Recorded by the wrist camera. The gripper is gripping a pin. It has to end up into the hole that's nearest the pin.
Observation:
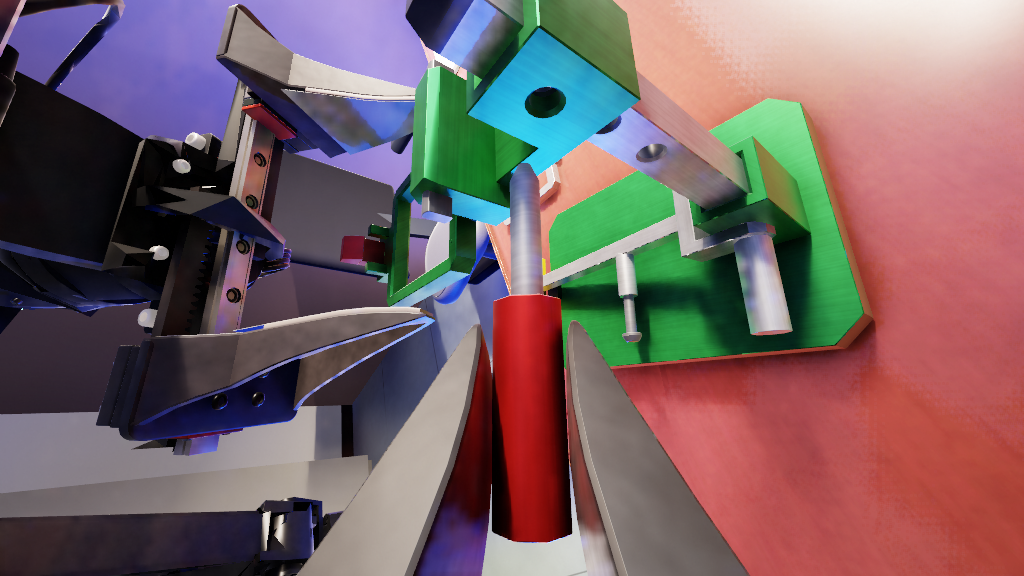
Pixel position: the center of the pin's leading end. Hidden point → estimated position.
(524,165)
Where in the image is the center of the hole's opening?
(545,102)
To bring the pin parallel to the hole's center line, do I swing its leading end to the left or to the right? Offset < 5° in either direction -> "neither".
neither
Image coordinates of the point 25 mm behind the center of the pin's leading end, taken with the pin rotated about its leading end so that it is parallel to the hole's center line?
(530,282)
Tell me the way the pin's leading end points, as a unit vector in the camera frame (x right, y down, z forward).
[-0.01, -0.96, 0.29]
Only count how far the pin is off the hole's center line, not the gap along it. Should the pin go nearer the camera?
Yes
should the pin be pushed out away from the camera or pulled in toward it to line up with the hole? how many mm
pulled in toward the camera, 2.5 mm
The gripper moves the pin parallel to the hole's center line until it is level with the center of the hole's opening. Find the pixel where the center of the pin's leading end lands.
(521,114)
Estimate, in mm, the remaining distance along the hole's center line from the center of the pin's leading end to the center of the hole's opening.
12.8 mm
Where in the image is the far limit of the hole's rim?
(545,114)
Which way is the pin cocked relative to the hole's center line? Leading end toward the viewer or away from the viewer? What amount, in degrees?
1° away
